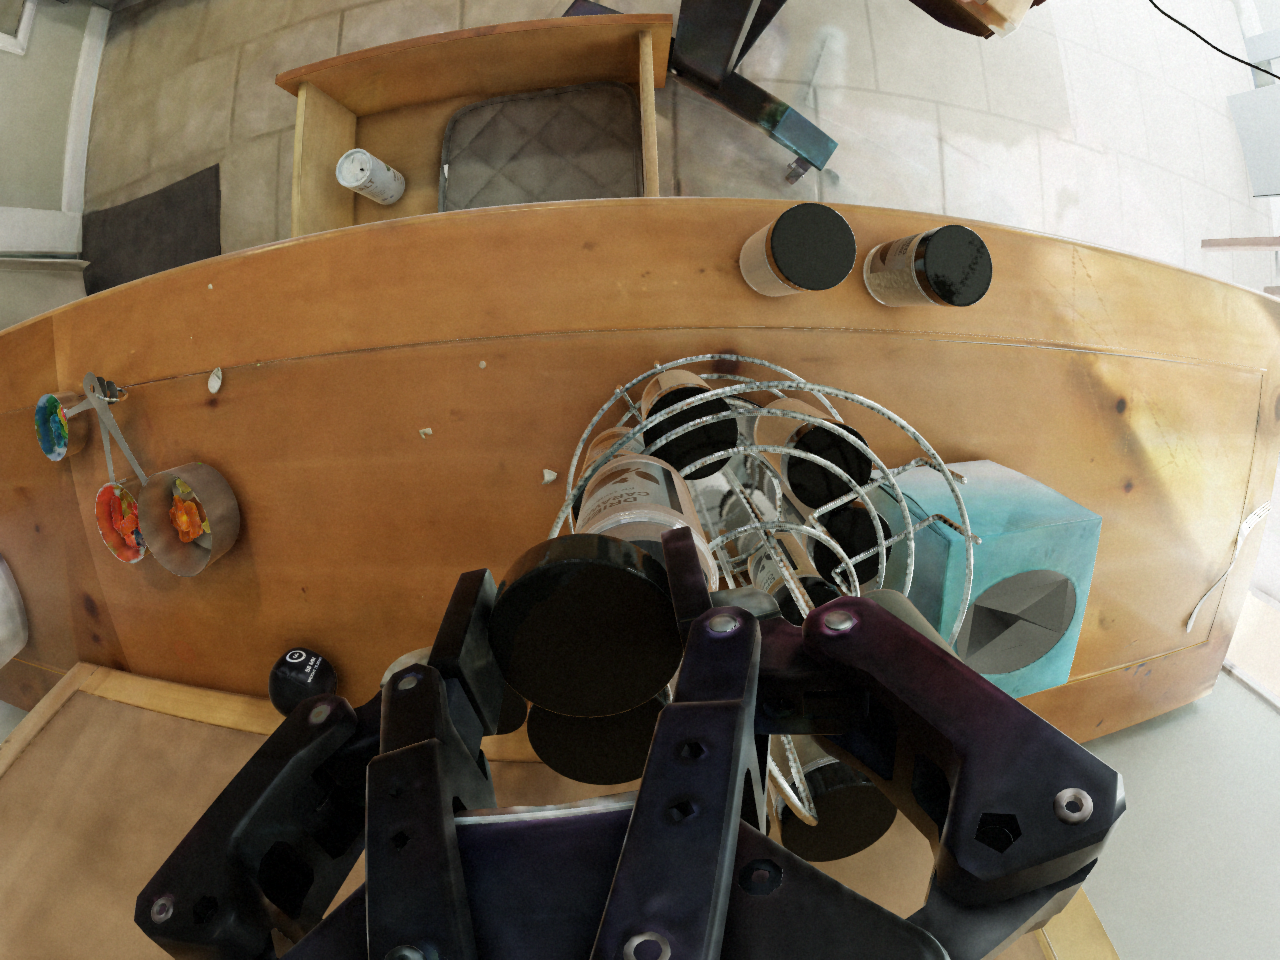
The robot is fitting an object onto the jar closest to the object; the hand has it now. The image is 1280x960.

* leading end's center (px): x=587, y=615
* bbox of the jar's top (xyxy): [565, 535, 719, 671]
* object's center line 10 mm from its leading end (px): x=586, y=640
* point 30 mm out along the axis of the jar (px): x=644, y=671
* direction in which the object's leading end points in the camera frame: [-0.06, -0.36, 0.93]
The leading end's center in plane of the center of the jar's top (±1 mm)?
no
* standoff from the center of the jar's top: 12.6 mm
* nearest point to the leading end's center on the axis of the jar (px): x=643, y=631
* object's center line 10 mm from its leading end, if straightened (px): x=584, y=636
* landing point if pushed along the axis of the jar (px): x=590, y=592
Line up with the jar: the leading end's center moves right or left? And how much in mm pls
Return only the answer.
right, 13.5 mm
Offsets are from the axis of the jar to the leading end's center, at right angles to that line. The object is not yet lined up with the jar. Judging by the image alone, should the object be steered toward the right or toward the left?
Toward the right
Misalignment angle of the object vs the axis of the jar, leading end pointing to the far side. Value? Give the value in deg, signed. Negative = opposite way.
-5
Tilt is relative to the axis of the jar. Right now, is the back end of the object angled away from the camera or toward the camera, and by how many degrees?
Away from the camera, 5 degrees
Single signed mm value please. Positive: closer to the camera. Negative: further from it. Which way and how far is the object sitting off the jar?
3.6
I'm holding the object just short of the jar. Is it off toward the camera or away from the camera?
It's off toward the camera.
